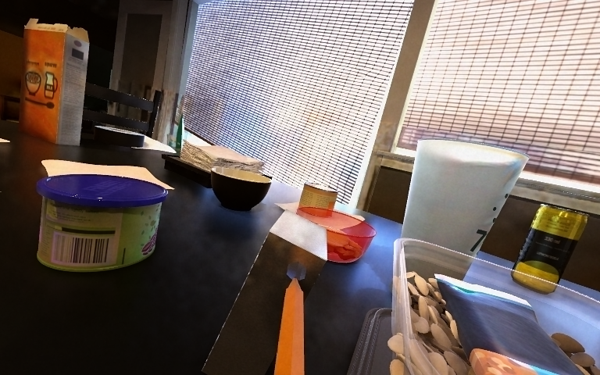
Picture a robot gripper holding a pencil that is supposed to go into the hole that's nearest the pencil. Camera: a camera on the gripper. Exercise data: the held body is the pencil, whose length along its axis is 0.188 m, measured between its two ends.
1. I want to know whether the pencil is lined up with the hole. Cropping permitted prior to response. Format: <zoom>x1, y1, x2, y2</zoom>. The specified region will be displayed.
<zoom>230, 230, 330, 330</zoom>
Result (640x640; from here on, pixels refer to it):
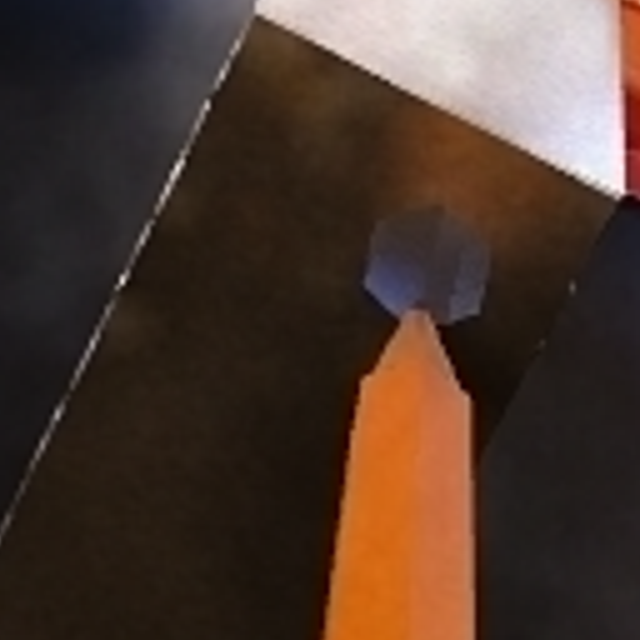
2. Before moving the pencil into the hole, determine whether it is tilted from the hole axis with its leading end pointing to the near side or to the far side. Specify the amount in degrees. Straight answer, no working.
far side, 4.5°
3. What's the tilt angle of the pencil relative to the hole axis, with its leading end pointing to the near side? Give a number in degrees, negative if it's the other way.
-4.5
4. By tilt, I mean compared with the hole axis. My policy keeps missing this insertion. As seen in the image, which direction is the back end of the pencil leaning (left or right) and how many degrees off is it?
Right, 4.8 degrees
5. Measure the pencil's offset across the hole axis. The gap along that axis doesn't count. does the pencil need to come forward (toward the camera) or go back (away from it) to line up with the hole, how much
forward, 2.5 mm
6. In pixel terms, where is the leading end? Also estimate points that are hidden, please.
(418, 302)
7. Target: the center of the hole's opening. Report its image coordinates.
(427, 267)
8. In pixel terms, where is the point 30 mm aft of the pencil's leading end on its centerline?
(401, 555)
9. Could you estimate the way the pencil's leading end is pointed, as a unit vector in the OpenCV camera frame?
[0.01, -0.07, 1.00]
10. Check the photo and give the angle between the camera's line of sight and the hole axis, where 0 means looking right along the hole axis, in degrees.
27.8°
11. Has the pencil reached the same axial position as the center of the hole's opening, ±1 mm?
yes
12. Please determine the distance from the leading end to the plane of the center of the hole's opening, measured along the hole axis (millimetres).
0.7 mm
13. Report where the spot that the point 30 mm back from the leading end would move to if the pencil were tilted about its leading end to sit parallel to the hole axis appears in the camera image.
(346, 583)
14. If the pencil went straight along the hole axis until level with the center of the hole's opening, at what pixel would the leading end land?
(419, 298)
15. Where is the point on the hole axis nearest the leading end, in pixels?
(425, 271)
